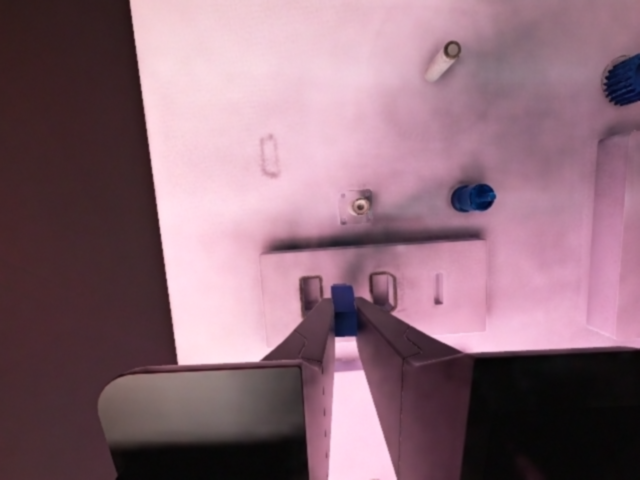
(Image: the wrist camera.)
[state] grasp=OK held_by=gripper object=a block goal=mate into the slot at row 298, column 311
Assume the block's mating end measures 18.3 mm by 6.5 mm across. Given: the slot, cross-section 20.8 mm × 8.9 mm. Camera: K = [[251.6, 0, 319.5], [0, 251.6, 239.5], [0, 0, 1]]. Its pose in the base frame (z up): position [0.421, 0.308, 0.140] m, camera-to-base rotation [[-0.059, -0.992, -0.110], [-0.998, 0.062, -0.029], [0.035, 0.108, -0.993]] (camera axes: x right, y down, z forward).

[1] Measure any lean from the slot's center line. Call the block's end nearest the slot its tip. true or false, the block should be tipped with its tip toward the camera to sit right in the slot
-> true
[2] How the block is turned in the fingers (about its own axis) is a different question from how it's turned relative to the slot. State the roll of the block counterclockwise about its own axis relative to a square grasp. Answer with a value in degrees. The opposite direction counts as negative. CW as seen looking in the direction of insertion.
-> -1
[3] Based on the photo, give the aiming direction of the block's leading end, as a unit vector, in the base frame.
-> [-0.04, -0.03, -1.00]
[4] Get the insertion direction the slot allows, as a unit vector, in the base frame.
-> [0.00, 0.00, -1.00]
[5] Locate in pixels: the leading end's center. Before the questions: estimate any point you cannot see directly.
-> x=339, y=302
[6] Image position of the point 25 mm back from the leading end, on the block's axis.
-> x=345, y=322
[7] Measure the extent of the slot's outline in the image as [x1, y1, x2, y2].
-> [301, 277, 321, 318]
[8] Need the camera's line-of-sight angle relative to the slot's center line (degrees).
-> 19°
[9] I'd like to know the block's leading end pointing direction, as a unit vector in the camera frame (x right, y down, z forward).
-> [0.00, -0.07, 1.00]
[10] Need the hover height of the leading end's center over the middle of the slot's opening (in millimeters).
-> 7.4 mm
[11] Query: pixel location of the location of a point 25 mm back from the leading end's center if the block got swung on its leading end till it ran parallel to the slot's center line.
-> x=347, y=325
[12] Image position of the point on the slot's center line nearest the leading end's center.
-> x=311, y=303
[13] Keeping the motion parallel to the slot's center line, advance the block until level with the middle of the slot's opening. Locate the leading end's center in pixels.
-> x=338, y=297
